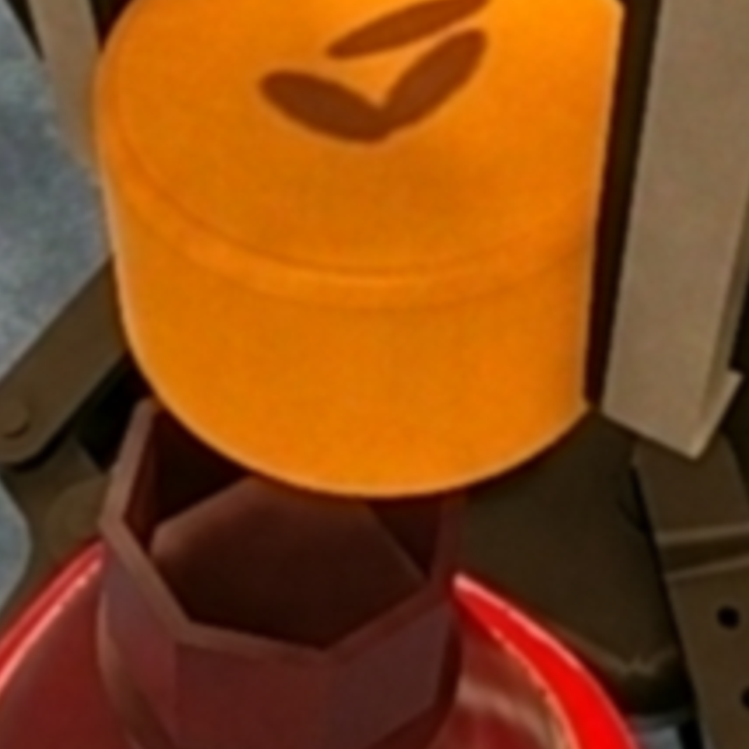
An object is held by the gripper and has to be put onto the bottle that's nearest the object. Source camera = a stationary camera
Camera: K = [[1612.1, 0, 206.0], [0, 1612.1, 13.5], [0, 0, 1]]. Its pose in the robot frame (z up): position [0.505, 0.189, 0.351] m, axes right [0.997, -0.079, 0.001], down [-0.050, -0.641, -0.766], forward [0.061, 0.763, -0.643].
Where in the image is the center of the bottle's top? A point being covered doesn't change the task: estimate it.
[287, 495]

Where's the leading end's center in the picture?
[371, 274]

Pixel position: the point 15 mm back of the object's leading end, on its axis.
[370, 101]

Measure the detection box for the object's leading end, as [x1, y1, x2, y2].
[121, 95, 629, 497]

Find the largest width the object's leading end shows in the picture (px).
508 px

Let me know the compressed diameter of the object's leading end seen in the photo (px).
403 px

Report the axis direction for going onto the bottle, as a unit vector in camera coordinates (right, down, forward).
[0.00, 0.77, 0.64]

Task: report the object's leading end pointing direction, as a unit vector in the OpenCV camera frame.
[0.07, 0.73, 0.68]

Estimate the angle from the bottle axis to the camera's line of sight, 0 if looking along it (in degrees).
33°

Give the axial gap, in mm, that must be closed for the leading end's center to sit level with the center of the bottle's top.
19 mm

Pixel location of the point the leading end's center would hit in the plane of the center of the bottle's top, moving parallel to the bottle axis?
[353, 456]

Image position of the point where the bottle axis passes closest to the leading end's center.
[297, 313]

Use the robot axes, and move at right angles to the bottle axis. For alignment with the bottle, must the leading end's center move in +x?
No

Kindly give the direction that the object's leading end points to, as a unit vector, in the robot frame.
[0.08, 0.04, -1.00]

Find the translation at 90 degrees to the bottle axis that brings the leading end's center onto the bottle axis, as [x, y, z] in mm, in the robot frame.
[-4.8, -2.7, 0.0]

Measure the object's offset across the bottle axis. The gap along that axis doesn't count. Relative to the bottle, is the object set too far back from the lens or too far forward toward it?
Too far back from the lens, 4 mm.

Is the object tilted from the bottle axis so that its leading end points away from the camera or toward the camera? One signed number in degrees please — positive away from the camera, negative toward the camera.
3

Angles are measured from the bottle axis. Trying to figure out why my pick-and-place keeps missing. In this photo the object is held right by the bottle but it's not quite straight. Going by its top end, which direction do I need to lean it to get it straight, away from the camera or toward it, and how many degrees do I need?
Away from the camera, 3°

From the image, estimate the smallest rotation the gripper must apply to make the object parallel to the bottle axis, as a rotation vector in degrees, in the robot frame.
[-2, 4, 0]

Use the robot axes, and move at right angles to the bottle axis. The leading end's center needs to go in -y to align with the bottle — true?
Yes

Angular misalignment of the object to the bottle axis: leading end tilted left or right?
Right

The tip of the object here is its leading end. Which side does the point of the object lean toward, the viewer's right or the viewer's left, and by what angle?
The viewer's right, 4°

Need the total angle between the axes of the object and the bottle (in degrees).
5°
